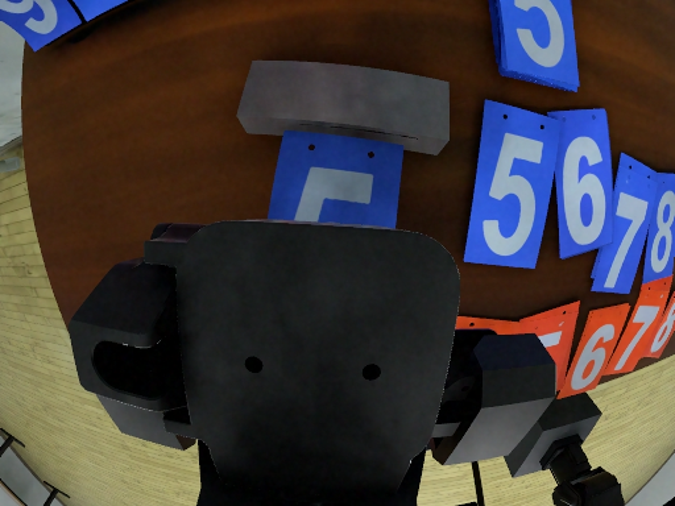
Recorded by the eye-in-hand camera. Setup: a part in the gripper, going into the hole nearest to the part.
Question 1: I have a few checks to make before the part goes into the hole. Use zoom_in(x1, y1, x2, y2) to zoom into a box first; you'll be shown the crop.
zoom_in(220, 70, 450, 300)
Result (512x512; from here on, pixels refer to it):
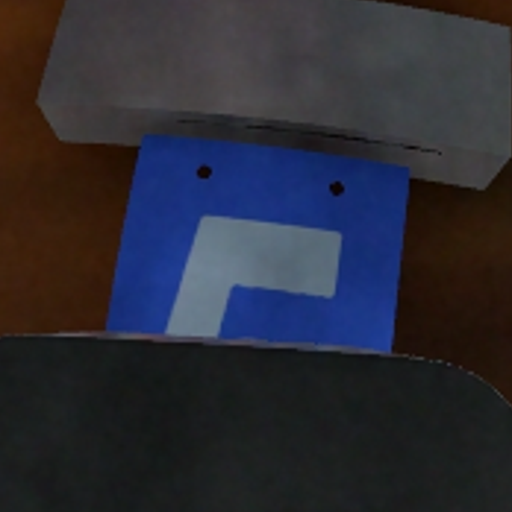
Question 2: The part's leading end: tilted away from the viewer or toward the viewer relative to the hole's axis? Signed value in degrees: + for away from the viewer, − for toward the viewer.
+0.8
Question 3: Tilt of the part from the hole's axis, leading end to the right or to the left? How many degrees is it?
Left, 0.6°
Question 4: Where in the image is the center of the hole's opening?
(305,132)
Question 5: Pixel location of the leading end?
(275,144)
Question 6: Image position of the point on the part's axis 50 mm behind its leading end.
(255,309)
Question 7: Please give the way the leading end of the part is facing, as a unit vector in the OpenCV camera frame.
[0.11, -0.99, 0.09]
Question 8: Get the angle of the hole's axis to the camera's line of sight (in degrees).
62.6°
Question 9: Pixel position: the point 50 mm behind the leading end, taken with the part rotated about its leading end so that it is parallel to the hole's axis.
(253,309)
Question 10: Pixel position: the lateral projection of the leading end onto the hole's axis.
(304,144)
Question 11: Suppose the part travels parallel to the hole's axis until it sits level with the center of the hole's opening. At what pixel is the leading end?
(277,132)
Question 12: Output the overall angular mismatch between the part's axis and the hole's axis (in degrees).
1.0°
